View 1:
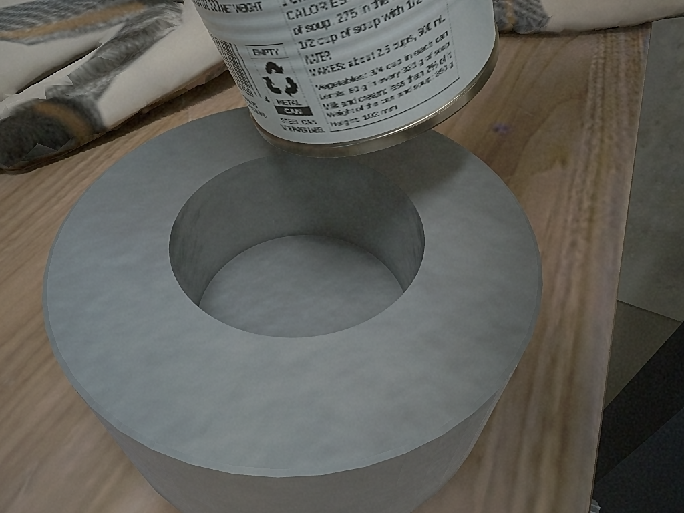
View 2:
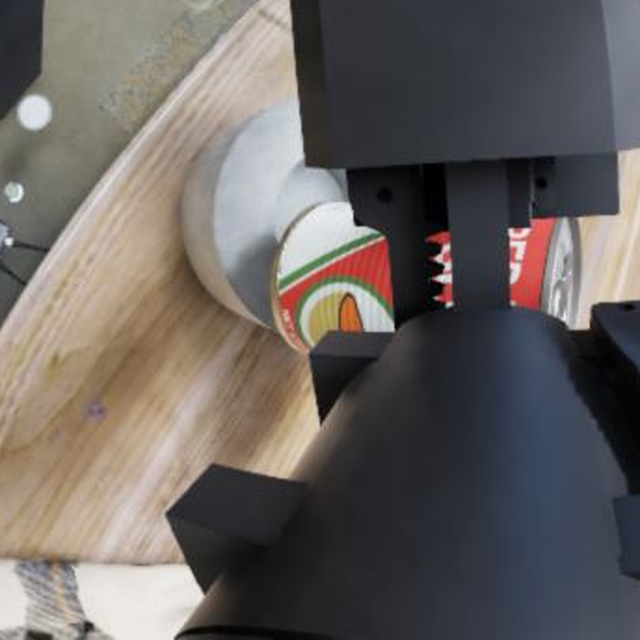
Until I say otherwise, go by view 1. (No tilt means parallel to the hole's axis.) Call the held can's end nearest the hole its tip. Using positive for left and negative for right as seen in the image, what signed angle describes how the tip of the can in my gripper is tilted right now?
-19°
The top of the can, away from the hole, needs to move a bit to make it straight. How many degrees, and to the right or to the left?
19° to the right
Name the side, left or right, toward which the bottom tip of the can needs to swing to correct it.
left
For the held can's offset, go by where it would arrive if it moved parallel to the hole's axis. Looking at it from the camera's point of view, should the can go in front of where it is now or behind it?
front
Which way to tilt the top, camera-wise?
Away from the camera.
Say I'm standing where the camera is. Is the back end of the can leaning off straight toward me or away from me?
Toward
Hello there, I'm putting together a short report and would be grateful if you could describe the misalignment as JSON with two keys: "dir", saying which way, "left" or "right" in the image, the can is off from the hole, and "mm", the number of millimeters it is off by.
{"dir": "right", "mm": 18.5}
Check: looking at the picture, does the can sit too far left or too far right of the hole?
Too far right
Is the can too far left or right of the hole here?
right
